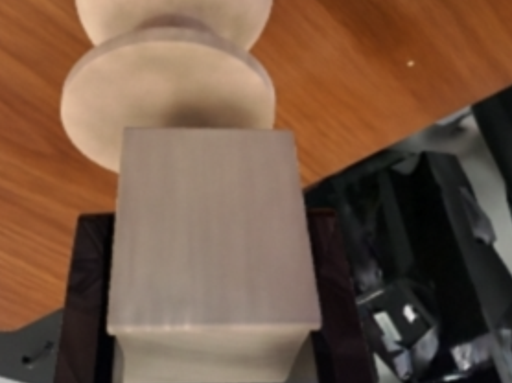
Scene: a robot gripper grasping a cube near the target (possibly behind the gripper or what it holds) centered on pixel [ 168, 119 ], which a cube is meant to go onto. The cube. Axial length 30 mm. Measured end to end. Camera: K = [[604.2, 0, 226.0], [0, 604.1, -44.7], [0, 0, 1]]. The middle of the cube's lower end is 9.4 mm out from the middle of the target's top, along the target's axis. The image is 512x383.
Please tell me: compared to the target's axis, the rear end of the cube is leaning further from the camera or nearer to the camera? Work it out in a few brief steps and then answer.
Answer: Leading end at [201, 169]
20 mm back along its center line: [203, 288]
If it were straight, that would be at [202, 282]
The difference has a component of 7.7 px further from the camera
At about 3.19 px/mm, that's 7.7 / 3.19 = 2.4 mm
Its rear end leans asin(2.4 / 20) = 7° that way, so its leading end points nearer to the camera
=> further
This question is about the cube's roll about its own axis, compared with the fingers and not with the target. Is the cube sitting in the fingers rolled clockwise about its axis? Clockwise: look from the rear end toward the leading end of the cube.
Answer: yes
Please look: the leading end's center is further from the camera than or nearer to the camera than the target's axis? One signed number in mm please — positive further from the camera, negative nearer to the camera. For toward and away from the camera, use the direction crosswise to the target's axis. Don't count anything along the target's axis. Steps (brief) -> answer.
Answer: Leading end at [201, 169], target at [168, 119]
Gap along the axis ≈ 9.4 mm
Pushed straight on, it lands at [201, 126]
Its miss has a component of 7.2 px further from the camera
Scale that way ≈ 3.39 px/mm
Offset = 7.2 / 3.39 = 2.1 mm
=> 2.1
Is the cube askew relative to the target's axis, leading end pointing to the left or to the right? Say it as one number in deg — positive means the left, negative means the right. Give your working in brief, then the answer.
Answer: Leading end at [201, 169]
20 mm back along its center line: [203, 288]
If it were straight, that would be at [202, 282]
The difference has a component of 1.1 px to the right
At about 6.45 px/mm, that's 1.1 / 6.45 = 0.2 mm
Its rear end leans asin(0.2 / 20) = 1° that way, so its leading end points to the left
=> 1
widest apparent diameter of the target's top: 216 px
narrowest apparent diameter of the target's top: 140 px
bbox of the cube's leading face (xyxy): [122, 123, 294, 206]
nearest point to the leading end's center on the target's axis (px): [166, 162]
